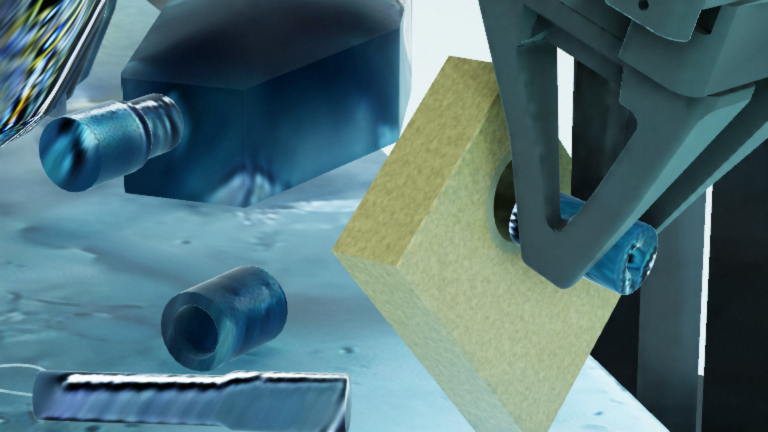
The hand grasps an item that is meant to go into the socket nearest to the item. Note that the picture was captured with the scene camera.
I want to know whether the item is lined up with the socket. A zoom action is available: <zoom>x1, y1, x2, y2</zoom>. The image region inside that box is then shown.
<zoom>430, 90, 670, 330</zoom>
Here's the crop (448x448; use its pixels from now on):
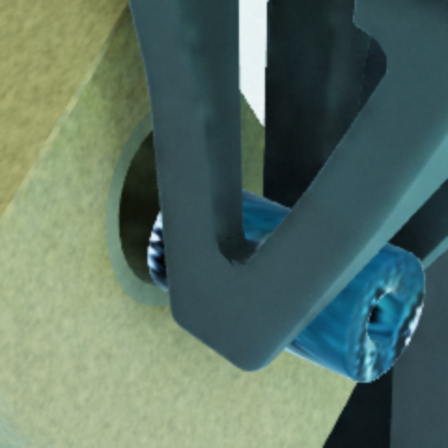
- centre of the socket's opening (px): (170, 201)
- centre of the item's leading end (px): (185, 231)
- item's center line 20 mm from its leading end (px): (306, 283)
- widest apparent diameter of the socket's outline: 171 px
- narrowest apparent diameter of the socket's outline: 97 px
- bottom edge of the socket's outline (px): (152, 285)
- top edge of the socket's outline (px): (188, 117)
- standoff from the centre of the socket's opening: 1.4 mm
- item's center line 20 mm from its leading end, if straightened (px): (310, 258)
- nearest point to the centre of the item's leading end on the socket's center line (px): (179, 203)
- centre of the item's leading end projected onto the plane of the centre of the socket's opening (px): (176, 229)

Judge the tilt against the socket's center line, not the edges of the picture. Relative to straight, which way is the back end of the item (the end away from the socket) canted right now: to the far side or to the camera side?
Far side

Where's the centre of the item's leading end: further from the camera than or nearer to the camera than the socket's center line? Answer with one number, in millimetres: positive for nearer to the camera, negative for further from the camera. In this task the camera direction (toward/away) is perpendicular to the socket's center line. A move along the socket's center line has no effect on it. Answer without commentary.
-2.8

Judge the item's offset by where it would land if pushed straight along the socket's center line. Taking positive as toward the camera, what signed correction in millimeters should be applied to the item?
+2.8 mm

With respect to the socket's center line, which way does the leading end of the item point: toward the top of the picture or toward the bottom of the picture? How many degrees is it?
10° up

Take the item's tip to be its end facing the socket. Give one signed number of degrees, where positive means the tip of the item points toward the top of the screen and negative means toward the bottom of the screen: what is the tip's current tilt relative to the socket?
10

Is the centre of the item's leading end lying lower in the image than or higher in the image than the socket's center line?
lower

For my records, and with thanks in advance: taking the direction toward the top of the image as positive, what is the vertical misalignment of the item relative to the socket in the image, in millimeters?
-3.5 mm
